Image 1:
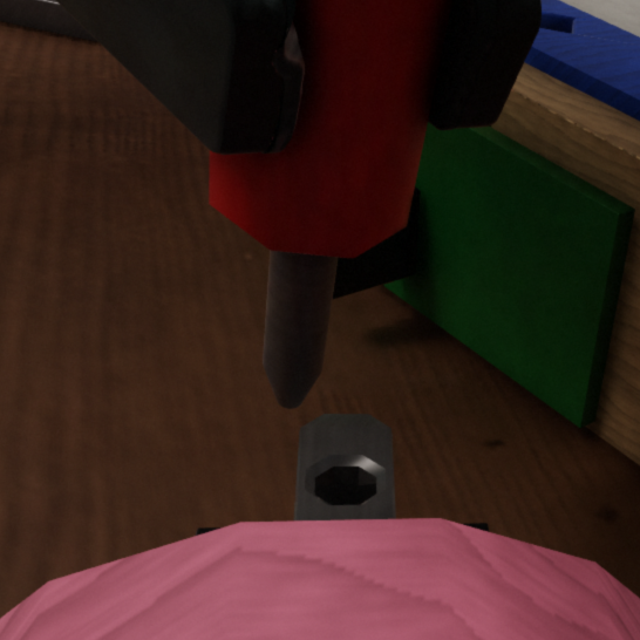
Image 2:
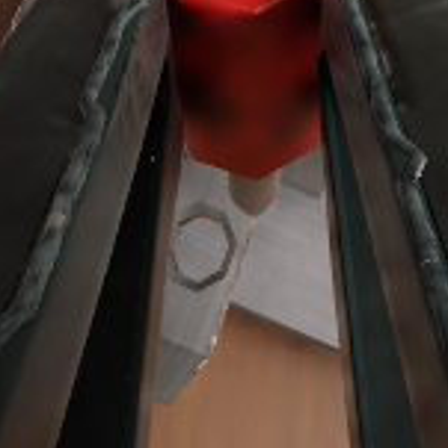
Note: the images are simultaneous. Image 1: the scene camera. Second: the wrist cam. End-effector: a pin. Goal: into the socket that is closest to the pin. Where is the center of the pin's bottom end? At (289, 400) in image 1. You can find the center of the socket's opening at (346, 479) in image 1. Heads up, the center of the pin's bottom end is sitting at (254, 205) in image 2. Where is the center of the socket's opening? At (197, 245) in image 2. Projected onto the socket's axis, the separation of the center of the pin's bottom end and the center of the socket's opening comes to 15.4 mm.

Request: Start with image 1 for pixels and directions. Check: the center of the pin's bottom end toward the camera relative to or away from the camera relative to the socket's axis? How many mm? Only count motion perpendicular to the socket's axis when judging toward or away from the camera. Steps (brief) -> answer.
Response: Leading end at (289, 400), socket at (346, 479)
Gap along the axis ≈ 15.4 mm
Pushed straight in, it lands at (293, 511)
Its miss has a component of 30.1 px toward the camera
Scale that way ≈ 5.82 px/mm
Offset = 30.1 / 5.82 = 5.2 mm
Final answer: toward, 5.2 mm
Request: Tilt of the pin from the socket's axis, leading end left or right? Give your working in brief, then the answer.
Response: Leading end at (289, 400)
30 mm back along its center line: (313, 170)
If it were straight, that would be at (277, 116)
The difference has a component of 35.5 px right
At about 12.92 px/mm, that's 35.5 / 12.92 = 2.7 mm
Its rear end leans asin(2.7 / 30) = 5° that way, so its leading end points left
Final answer: left
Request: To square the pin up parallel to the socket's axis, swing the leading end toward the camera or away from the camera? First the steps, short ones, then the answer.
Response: If it were straight, the pin would be seen about 53° from end-on
It's seen about 38° from end-on
Its rear end leans 53 - 38 = 15° toward the camera, so its leading end points away from the camera
Final answer: toward
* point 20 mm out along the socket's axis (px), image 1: (346, 336)
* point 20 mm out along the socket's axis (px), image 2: (187, 236)
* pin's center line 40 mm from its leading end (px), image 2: (250, 29)
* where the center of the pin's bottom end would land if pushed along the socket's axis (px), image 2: (255, 215)
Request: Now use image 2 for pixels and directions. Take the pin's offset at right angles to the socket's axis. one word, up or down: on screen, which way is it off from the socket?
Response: up
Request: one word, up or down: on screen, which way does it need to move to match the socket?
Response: down
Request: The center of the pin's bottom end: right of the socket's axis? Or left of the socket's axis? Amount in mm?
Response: right, 7.0 mm
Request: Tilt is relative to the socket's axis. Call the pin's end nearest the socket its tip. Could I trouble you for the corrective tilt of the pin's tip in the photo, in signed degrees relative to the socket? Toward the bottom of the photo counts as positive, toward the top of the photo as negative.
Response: -16°
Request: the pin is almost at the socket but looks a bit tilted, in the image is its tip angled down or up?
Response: its tip is angled down.
